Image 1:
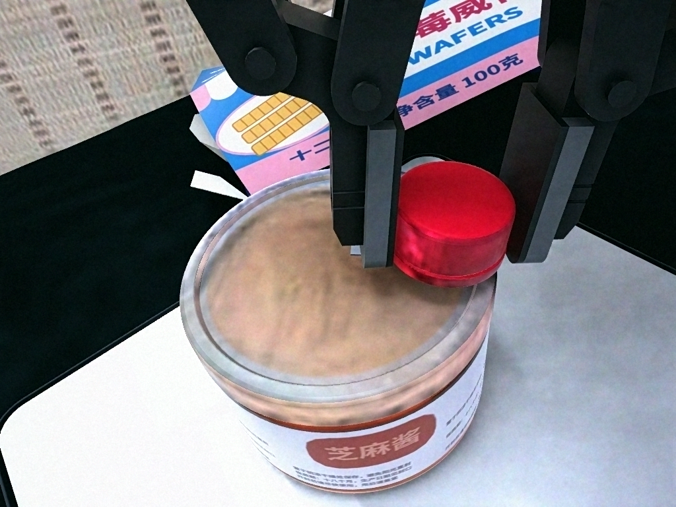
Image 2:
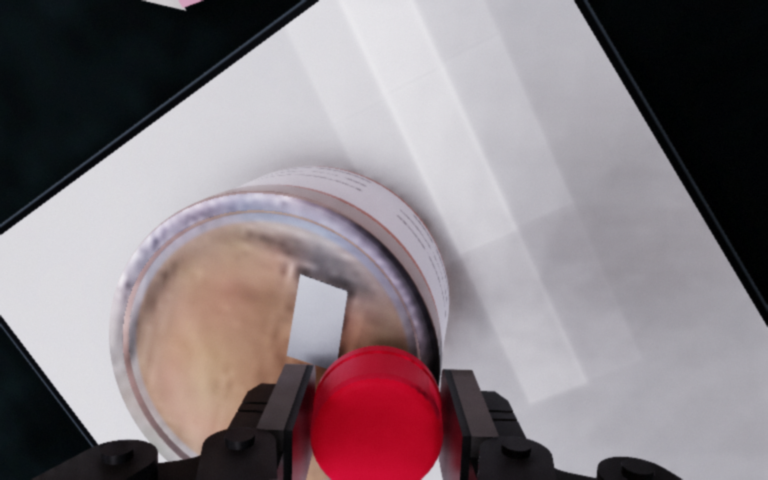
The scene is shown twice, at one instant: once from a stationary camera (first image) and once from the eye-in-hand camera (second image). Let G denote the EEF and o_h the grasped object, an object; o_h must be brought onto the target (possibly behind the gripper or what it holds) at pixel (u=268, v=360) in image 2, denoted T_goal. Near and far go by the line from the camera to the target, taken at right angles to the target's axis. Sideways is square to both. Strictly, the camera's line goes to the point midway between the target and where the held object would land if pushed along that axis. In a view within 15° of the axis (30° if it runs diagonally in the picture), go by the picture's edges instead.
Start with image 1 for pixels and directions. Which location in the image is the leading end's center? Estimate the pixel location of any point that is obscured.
[443, 242]
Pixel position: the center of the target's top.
[333, 261]
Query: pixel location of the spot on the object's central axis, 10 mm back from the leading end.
[450, 212]
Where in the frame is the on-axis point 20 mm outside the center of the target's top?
[321, 205]
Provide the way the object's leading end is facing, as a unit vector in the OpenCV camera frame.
[0.00, 0.71, 0.71]
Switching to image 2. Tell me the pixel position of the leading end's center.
[377, 405]
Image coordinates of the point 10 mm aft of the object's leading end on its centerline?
[376, 427]
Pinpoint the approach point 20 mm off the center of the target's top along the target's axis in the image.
[239, 398]
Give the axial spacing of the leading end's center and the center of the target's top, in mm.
7 mm
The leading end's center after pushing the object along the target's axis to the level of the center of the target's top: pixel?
[381, 392]
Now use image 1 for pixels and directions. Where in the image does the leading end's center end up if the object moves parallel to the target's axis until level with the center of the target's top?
[443, 260]
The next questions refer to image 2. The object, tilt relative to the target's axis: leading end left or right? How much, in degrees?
Left, 8 degrees
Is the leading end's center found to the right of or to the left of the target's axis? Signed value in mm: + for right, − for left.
29
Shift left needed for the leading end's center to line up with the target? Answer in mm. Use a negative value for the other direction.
29
